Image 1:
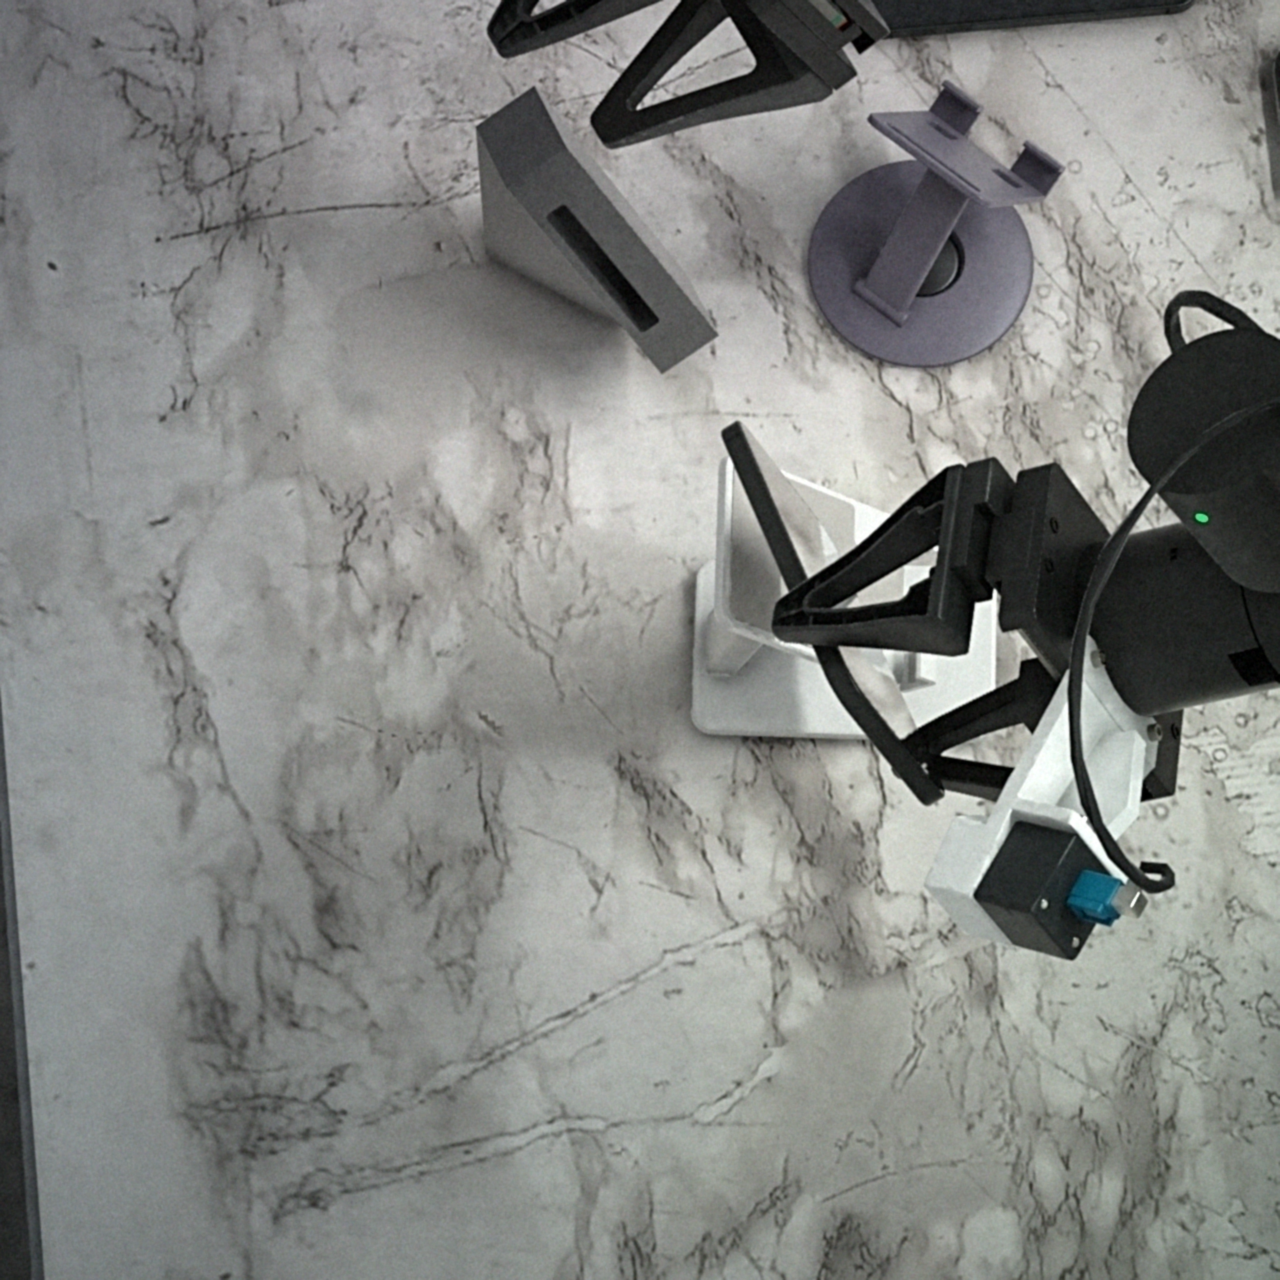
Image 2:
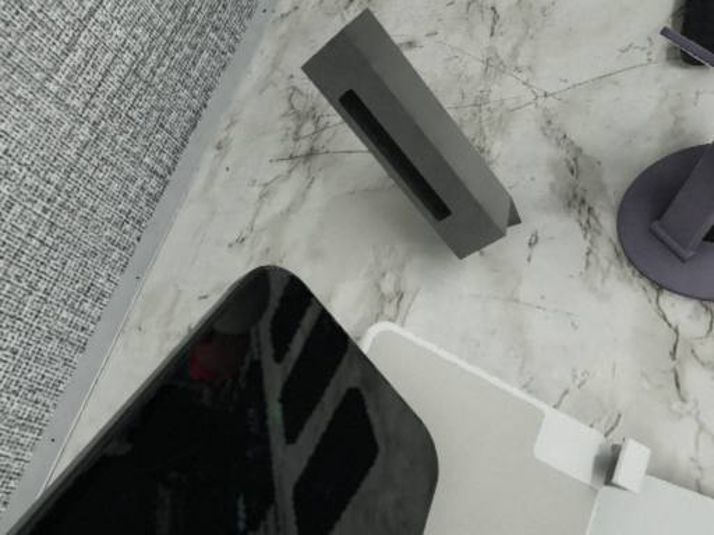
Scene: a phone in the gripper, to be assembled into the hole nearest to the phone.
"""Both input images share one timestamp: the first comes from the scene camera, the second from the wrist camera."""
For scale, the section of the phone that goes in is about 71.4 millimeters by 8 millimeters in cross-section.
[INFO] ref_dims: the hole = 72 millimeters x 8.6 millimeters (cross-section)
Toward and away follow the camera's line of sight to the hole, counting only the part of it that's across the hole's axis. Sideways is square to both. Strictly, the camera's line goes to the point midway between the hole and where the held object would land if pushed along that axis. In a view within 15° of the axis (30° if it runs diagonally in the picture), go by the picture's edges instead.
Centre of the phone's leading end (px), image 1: (771, 476)
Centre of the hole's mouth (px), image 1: (603, 269)
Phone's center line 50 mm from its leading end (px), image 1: (811, 566)
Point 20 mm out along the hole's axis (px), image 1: (620, 302)
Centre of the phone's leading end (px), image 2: (356, 357)
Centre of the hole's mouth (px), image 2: (396, 158)
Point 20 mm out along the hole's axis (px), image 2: (386, 178)
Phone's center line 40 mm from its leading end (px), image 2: (288, 488)
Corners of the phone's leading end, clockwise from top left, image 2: (271, 277), (292, 264), (435, 432), (412, 438)
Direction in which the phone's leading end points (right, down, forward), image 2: [0.34, -0.53, 0.77]
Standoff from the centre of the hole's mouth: 130.4 mm
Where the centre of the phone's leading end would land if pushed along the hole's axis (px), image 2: (437, 148)
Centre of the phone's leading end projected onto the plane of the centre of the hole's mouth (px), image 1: (652, 252)

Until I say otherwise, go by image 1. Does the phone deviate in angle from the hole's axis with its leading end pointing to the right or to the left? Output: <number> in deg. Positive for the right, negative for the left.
2.9

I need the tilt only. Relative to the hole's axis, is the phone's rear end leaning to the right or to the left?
Left

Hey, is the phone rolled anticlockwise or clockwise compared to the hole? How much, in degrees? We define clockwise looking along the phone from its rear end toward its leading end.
Clockwise, 0.6 degrees

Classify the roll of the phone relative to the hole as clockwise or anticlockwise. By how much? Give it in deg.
Clockwise, 0.6 degrees

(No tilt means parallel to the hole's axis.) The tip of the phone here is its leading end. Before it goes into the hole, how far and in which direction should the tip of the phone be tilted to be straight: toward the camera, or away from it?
3.5° toward the camera

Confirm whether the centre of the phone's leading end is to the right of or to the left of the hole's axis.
Right

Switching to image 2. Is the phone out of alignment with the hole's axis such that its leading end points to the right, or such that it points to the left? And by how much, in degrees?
Right, 4.5 degrees

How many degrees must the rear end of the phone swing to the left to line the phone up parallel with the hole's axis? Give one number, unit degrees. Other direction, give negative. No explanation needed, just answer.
-4.5
